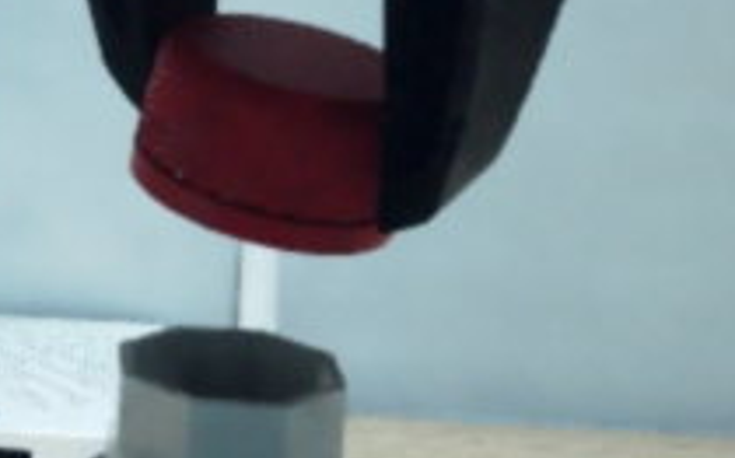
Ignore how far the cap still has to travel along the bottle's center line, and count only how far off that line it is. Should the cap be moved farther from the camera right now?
No
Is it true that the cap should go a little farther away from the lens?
No
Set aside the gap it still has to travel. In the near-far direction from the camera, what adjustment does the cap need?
Move it nearer the camera.
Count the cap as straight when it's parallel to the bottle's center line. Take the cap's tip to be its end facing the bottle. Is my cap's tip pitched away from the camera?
Yes.
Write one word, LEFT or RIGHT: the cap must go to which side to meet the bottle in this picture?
LEFT
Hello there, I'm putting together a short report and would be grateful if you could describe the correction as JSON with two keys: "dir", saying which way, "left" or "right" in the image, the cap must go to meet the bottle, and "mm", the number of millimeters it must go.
{"dir": "left", "mm": 2}
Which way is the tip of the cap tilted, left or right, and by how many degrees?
Left, 10.2 degrees
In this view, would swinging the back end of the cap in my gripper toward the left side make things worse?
No
